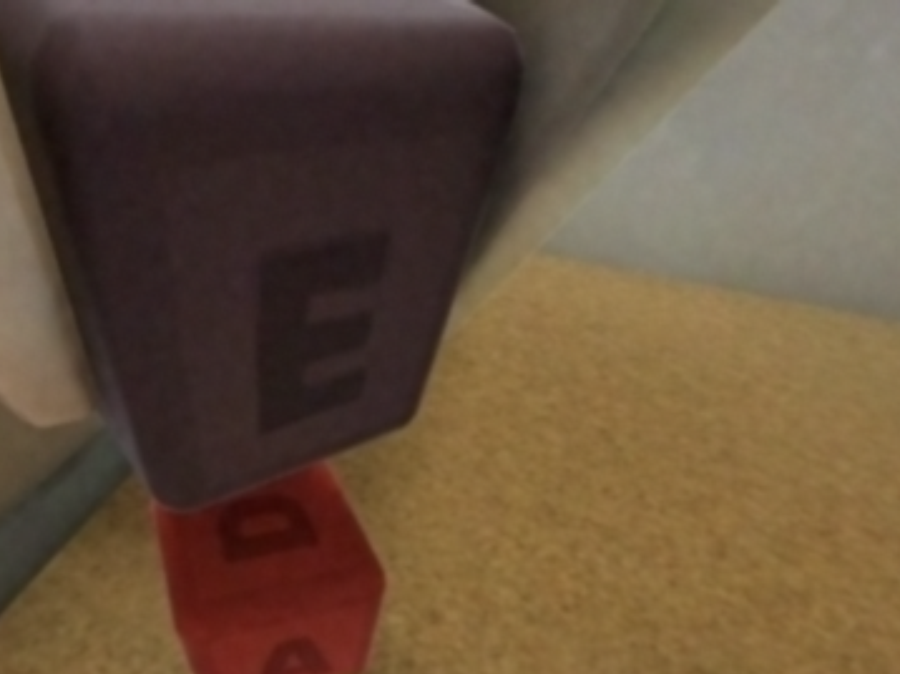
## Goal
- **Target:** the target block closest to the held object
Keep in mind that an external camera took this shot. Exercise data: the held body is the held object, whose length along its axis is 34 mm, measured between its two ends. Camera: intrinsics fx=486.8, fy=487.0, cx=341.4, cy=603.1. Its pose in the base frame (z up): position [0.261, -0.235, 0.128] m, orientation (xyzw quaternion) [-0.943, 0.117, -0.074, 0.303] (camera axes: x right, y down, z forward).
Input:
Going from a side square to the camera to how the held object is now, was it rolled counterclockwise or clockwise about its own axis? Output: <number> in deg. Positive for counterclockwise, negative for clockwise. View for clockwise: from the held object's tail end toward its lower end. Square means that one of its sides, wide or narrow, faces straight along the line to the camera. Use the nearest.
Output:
26
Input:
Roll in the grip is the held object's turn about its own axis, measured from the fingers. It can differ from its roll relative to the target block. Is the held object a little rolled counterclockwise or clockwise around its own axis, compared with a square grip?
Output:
Counterclockwise
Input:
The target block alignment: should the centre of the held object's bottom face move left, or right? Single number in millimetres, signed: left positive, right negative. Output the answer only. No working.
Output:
-1.6
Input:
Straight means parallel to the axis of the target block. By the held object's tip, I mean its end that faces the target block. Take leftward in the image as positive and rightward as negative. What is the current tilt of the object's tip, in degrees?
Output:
3°
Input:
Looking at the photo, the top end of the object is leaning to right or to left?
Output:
right
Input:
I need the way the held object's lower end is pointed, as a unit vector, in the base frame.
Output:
[-0.03, 0.13, -0.99]
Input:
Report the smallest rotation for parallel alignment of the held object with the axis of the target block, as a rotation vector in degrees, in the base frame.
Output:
[-8, -2, 0]
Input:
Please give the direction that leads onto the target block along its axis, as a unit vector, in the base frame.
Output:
[0.00, 0.00, -1.00]
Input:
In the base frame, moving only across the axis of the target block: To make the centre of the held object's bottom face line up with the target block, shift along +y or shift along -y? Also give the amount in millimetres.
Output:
-y, 0.4 mm
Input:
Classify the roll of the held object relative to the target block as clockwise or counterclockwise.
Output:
Counterclockwise
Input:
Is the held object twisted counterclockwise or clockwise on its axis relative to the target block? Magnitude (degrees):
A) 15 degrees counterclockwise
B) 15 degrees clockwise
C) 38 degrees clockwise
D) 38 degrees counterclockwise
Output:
A
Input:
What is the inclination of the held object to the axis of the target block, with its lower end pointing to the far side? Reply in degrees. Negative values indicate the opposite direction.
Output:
7
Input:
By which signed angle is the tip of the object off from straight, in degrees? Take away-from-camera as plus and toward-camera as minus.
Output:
+7°
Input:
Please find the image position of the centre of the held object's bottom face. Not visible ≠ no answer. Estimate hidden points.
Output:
(238, 389)
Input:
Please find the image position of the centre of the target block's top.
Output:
(262, 524)
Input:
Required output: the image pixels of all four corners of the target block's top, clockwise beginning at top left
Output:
(150, 479), (323, 451), (387, 575), (178, 625)
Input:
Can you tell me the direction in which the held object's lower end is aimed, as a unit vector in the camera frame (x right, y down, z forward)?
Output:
[-0.13, 0.48, 0.86]
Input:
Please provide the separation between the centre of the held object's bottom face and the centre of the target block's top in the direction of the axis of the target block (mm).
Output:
23.9 mm
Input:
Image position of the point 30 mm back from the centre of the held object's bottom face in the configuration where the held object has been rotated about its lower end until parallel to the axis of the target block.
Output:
(198, 24)
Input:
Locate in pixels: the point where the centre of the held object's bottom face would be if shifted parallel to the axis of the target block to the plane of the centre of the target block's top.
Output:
(252, 524)
